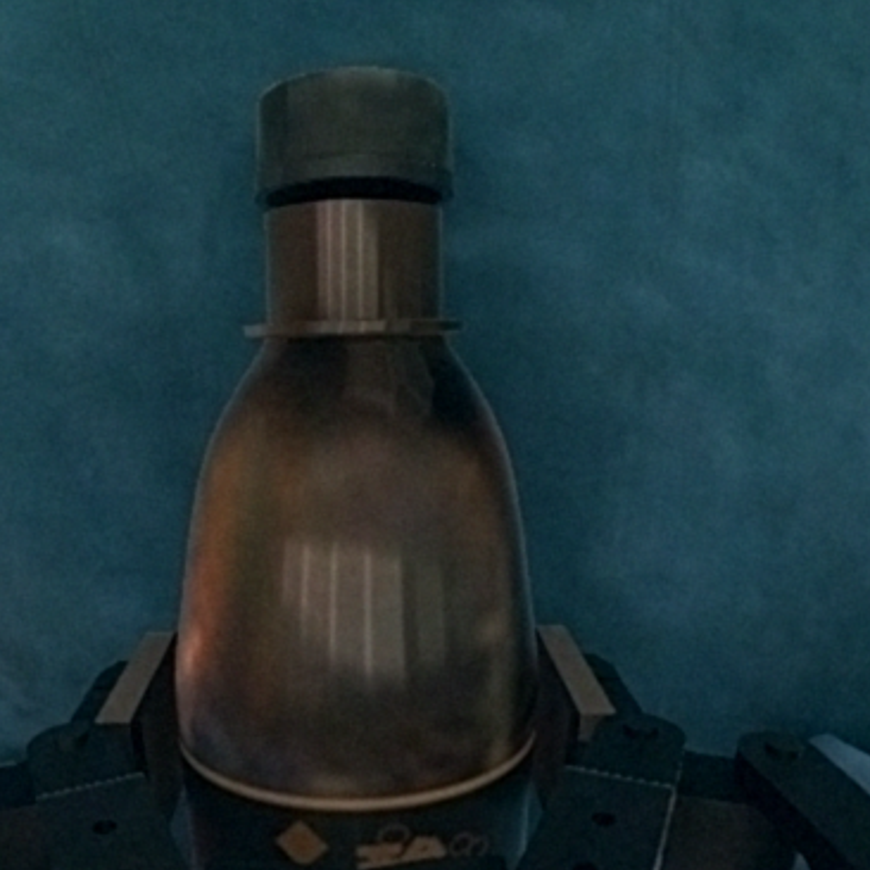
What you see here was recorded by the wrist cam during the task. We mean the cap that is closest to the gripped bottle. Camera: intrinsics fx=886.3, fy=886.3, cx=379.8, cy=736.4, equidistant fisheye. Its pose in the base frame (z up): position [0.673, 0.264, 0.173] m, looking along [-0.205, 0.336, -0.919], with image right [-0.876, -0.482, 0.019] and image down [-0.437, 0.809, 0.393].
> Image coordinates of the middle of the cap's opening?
(354, 197)
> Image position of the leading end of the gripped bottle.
(353, 211)
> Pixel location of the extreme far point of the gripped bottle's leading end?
(353, 221)
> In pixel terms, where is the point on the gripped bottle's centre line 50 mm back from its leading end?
(357, 539)
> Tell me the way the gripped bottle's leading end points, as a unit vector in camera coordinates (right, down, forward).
[-0.01, -0.90, -0.44]
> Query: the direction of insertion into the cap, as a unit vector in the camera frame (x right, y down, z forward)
[-0.01, -0.92, -0.39]
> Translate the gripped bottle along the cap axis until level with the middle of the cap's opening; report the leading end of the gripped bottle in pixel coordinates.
(352, 180)
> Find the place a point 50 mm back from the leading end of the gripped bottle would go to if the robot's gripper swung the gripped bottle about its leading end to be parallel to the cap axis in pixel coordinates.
(358, 543)
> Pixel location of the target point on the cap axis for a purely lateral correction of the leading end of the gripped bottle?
(354, 226)
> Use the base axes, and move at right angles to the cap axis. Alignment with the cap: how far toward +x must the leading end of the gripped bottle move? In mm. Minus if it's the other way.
-0.1
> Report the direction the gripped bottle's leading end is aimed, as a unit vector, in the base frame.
[0.49, -0.87, 0.06]
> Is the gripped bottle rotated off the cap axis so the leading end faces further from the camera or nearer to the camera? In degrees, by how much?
nearer, 3 degrees
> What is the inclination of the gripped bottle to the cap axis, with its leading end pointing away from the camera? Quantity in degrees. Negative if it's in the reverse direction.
-3
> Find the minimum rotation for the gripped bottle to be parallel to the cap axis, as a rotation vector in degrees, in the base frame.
[3, 2, 0]
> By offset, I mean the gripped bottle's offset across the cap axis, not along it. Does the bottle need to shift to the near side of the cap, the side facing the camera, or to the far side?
far
